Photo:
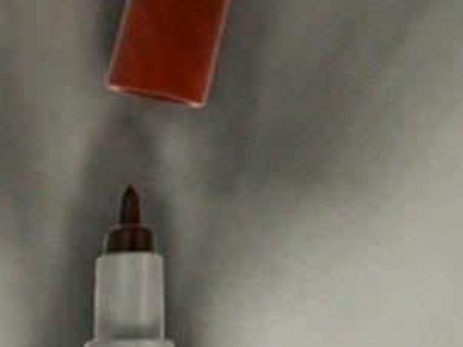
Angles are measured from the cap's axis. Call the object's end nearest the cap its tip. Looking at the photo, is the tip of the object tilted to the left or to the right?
To the left.

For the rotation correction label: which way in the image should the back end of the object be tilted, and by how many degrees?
Left, 14°

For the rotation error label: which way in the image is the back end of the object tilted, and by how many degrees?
Right, 14°

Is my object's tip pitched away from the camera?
Yes.
